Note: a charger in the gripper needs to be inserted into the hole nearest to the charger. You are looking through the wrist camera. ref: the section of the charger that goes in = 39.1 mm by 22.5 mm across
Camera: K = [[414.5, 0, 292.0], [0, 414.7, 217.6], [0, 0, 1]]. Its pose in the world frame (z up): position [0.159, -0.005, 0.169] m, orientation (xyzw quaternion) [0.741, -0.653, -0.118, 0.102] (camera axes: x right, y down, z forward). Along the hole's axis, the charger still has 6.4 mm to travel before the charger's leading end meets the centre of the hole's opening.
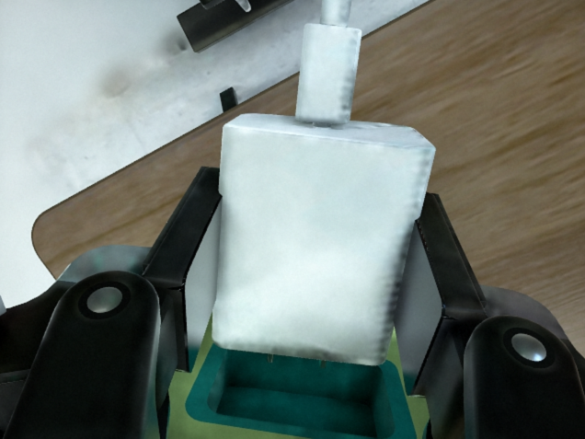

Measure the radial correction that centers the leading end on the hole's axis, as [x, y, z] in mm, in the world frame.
[0.0, -2.3, 1.7]
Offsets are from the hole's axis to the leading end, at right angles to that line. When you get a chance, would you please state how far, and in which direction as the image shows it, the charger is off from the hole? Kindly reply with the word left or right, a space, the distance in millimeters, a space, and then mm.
left 2.4 mm
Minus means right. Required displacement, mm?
-2.4 mm
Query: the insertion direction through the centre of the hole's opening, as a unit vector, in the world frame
[-1.00, 0.00, 0.00]
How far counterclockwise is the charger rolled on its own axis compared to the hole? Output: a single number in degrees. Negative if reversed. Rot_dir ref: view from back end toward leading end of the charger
1
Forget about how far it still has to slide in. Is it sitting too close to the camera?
No
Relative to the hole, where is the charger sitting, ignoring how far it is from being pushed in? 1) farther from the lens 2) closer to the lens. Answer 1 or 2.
1
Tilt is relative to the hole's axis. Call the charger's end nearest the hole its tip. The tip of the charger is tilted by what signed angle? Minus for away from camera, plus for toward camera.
-3°
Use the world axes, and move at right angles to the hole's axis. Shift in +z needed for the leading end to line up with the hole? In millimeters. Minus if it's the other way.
1.7
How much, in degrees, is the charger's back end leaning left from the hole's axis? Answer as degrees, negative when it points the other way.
1
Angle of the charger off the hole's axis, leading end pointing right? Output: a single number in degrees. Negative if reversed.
1
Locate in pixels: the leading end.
x=296, y=357
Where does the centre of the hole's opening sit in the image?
x=302, y=385
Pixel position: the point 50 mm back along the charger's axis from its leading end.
x=322, y=158
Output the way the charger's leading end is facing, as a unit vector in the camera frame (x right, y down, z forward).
[-0.10, 0.93, 0.35]
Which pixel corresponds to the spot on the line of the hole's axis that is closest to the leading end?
x=305, y=363
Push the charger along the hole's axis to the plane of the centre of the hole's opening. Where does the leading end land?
x=293, y=379
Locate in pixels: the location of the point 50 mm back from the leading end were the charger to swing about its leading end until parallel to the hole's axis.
x=325, y=156
